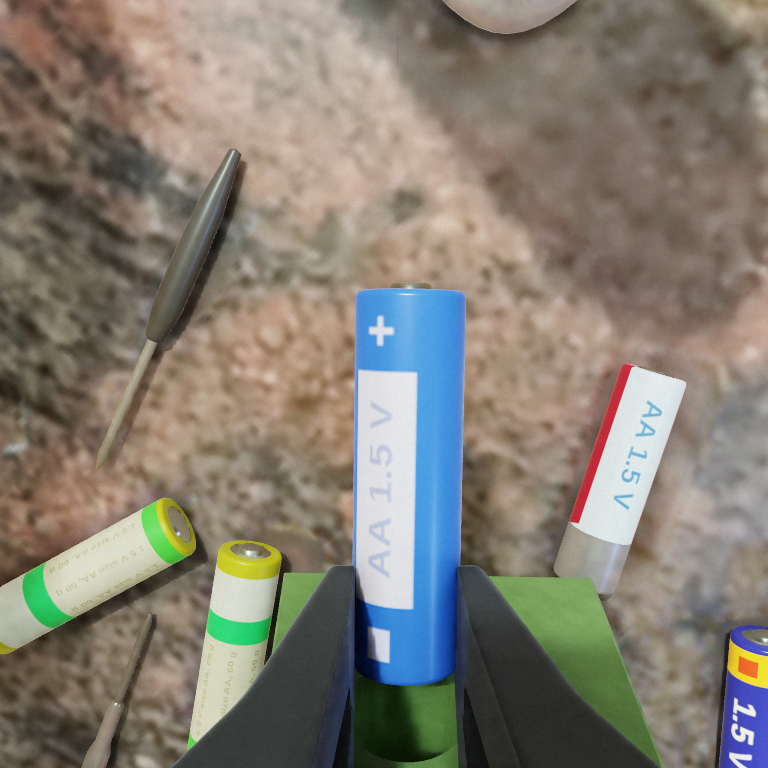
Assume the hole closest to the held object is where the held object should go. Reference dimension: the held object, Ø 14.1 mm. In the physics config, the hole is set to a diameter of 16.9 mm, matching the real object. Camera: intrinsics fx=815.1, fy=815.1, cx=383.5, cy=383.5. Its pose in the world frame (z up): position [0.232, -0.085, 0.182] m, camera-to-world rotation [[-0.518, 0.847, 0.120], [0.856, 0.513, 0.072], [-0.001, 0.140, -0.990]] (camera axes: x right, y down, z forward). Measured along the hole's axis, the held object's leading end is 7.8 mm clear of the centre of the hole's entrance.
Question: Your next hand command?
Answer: Swing the held object's back end 2° to the right and 20° toward the viewer, pivoting on its leading end. Then push it straight in.
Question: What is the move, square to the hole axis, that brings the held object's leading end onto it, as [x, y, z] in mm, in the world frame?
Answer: [-0.2, 0.3, -0.1]
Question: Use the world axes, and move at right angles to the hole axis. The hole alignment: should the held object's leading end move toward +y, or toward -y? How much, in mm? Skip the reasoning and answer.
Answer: +y, 0.3 mm
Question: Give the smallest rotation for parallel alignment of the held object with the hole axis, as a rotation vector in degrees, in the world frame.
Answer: [-10, 18, -1]
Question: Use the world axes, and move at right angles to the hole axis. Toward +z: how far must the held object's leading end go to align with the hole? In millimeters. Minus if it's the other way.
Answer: -0.1
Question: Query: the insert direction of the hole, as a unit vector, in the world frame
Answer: [0.84, 0.47, -0.29]
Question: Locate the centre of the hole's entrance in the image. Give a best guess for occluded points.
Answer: [404, 710]
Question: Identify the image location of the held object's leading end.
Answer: [404, 667]
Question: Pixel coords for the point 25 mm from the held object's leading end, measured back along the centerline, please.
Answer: [407, 480]
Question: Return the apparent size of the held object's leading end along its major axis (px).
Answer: 107 px
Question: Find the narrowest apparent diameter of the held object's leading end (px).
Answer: 45 px
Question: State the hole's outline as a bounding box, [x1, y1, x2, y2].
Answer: [342, 665, 467, 762]
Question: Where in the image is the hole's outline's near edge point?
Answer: [401, 762]
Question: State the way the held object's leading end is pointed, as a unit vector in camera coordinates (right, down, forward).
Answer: [-0.01, 1.00, 0.07]
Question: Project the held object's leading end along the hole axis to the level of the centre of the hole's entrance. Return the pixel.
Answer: [401, 710]
